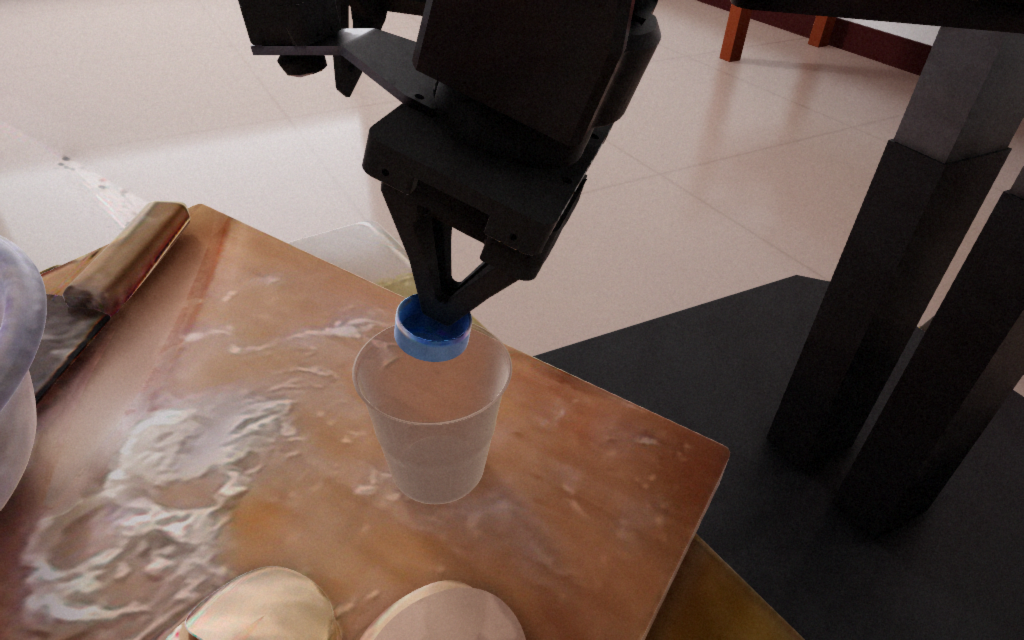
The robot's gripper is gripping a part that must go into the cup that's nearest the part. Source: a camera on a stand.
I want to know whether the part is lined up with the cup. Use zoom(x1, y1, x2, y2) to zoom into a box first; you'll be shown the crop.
zoom(290, 240, 560, 510)
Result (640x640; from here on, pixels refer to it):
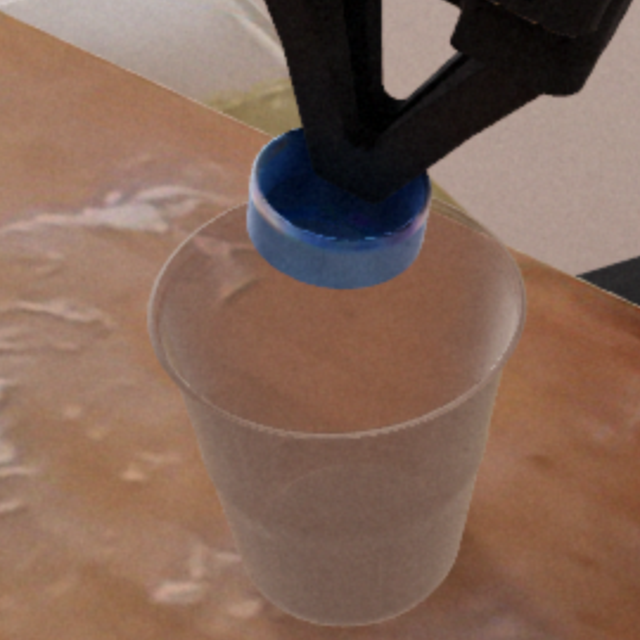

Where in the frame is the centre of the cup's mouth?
(339, 297)

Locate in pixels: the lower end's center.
(335, 229)

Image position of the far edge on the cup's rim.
(333, 184)

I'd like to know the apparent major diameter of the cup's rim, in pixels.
369 px

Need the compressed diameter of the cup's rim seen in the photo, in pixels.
246 px

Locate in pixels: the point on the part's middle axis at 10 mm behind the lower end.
(341, 190)

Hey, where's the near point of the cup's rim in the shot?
(345, 432)

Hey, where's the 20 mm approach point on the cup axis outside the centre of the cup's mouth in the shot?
(335, 219)

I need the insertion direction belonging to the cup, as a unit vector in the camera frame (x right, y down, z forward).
[-0.04, 0.78, 0.62]

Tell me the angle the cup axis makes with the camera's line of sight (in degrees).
48°

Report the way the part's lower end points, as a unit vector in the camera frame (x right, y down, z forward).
[-0.18, 0.74, 0.65]

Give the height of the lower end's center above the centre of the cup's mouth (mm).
17.9 mm

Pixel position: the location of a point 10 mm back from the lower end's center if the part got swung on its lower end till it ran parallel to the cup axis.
(333, 188)

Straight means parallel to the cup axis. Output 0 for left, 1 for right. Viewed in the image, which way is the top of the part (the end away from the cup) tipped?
1

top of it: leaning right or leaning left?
right

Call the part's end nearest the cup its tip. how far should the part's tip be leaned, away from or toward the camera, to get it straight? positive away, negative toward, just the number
-4°

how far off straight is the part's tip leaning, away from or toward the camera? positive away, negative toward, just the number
+4°

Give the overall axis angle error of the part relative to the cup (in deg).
9°
